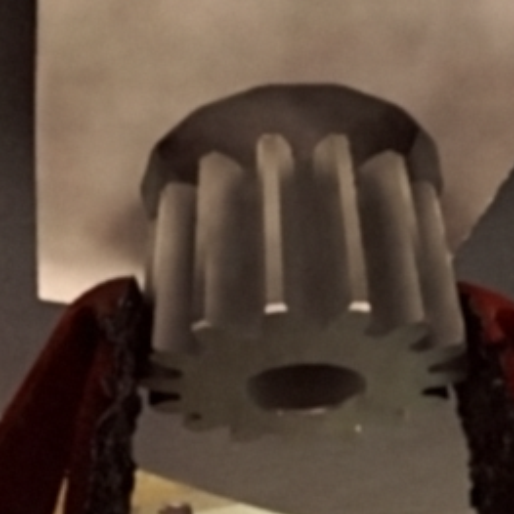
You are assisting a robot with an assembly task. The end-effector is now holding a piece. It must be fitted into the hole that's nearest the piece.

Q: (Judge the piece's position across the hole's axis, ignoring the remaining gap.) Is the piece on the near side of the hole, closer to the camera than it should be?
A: No
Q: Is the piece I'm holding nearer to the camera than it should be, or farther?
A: It's farther than it should be.
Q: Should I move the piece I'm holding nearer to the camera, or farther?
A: I should move it nearer.
